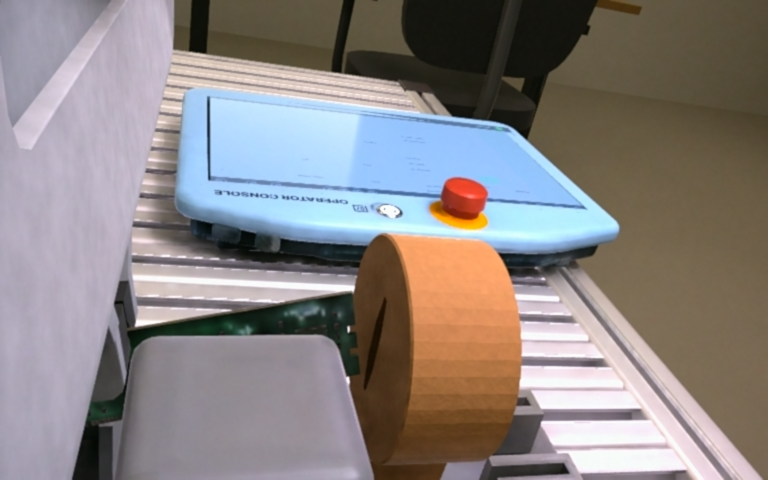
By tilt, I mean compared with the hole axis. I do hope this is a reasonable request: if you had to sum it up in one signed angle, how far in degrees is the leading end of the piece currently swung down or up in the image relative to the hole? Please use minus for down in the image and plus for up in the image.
+12°
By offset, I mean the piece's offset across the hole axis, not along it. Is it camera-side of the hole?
Yes.
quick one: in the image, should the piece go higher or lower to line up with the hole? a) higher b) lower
b
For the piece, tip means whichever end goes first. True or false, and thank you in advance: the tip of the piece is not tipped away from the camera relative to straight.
True
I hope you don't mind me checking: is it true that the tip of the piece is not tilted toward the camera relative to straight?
No
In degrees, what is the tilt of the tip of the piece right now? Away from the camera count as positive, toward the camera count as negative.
-9°
